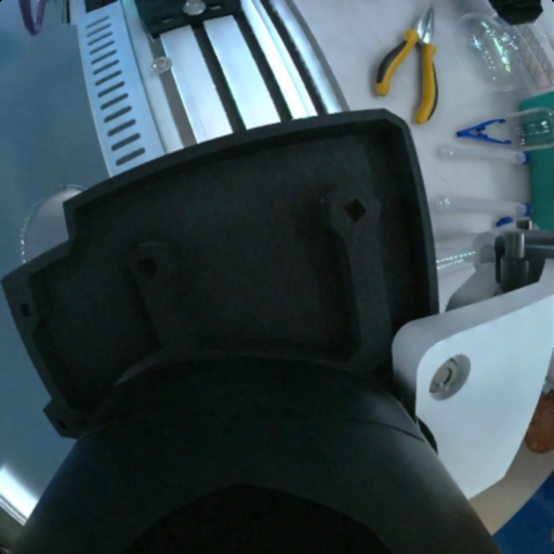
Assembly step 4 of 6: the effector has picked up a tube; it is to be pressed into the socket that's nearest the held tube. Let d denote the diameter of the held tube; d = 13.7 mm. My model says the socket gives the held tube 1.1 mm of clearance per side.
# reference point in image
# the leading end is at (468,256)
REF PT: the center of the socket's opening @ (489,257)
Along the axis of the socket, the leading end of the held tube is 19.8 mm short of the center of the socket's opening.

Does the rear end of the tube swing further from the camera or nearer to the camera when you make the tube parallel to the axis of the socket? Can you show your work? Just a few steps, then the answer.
If it were straight, the tube would be seen about 40° from end-on
It's seen about 53° from end-on
Its rear end leans 53 - 40 = 13° further from the camera, so its leading end points nearer to the camera
Answer: nearer

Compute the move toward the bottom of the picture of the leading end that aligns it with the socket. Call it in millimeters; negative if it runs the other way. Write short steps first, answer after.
Leading end at (468,256), socket at (489,257)
Gap along the axis ≈ 19.8 mm
Pushed straight in, it lands at (487,248)
Its miss has a component of 9.0 px toward the top of the picture
Scale that way ≈ 1.71 px/mm
Offset = 9.0 / 1.71 = 5.3 mm
Answer: 5.3
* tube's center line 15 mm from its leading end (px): (447,262)
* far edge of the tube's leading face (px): (462,258)
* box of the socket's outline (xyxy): [479, 243, 499, 270]
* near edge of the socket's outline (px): (498,253)
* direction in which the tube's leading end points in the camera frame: [0.97, -0.23, -0.07]
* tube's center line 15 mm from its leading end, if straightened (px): (451,262)
